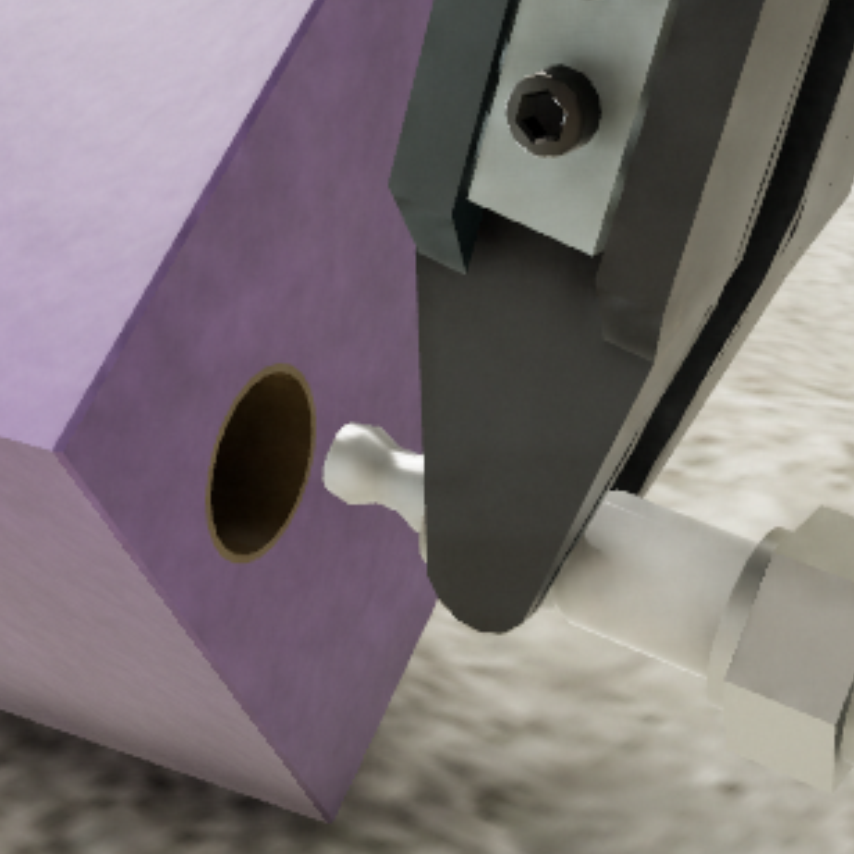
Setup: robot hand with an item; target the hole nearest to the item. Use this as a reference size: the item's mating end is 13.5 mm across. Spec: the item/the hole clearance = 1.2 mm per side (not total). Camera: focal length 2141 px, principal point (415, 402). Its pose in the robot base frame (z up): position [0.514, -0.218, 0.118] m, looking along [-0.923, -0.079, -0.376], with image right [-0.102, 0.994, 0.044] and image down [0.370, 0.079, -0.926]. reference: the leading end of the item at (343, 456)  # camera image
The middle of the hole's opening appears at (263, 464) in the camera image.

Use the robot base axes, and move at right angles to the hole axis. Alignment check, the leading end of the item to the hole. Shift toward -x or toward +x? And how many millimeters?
9.7 mm -x
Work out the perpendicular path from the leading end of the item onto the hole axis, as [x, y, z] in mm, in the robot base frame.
[-9.7, 4.0, -7.8]
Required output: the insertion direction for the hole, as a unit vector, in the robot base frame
[-0.38, -0.92, 0.00]
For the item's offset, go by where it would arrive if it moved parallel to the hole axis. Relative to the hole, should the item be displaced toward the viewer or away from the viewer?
Away from the viewer
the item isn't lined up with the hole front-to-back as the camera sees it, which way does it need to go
back, away from the camera
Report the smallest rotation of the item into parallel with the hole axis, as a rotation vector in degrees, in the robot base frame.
[6, -2, 1]
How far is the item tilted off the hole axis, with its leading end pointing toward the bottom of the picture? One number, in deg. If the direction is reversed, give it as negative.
-6
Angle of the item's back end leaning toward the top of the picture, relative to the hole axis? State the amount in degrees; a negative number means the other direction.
-6
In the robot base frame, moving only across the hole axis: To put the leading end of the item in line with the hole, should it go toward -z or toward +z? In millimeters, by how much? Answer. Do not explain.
7.8 mm -z
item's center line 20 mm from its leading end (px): (572, 547)
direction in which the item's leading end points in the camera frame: [-0.86, -0.32, 0.40]
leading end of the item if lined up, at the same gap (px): (403, 501)
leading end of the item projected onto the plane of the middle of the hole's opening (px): (194, 418)
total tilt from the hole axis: 6 deg
